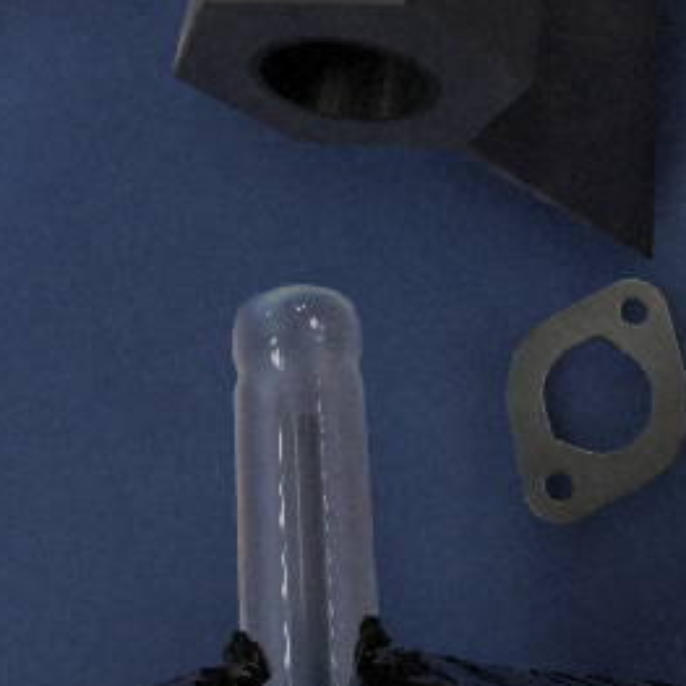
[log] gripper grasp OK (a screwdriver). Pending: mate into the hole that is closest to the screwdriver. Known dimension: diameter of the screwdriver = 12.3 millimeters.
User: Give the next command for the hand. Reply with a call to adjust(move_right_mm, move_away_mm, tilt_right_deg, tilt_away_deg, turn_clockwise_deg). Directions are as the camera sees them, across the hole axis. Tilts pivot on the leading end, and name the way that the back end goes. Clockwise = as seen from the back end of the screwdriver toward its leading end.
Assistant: adjust(1.6, -7.8, -12, -6, 0)
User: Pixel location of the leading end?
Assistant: (295, 286)
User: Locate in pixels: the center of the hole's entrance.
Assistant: (345, 82)
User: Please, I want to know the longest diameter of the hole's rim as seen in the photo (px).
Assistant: 172
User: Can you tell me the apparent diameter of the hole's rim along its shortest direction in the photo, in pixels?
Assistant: 72
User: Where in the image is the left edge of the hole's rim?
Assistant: (260, 68)
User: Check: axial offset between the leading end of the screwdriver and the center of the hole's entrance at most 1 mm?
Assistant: No
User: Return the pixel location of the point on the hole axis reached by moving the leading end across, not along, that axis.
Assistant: (315, 266)
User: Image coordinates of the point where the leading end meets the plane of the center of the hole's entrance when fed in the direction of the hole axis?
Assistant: (324, 110)
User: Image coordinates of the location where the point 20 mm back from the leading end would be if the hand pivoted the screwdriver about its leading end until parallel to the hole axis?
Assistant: (258, 504)
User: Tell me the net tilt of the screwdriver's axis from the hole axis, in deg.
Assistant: 14
